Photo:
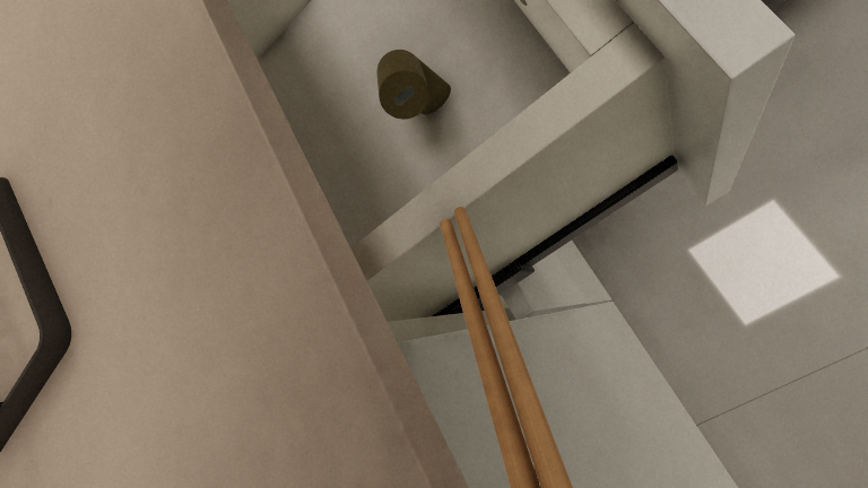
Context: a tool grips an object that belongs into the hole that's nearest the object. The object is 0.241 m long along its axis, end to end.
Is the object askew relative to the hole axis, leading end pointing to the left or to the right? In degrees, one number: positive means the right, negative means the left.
-2
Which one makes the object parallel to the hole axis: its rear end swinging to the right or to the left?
left
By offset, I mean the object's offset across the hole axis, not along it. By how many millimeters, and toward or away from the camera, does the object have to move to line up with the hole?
2.1 mm away from the camera.
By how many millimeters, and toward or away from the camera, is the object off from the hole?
2.1 mm toward the camera.
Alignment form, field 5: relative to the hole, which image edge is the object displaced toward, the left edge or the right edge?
Right edge
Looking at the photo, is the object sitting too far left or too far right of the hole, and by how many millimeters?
Too far right, 9.0 mm
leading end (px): [452, 216]
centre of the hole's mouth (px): [404, 95]
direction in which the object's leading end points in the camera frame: [-0.15, -0.61, 0.78]
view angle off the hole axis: 21°
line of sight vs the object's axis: 36°
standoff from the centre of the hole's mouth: 137.0 mm
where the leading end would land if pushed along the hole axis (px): [417, 89]
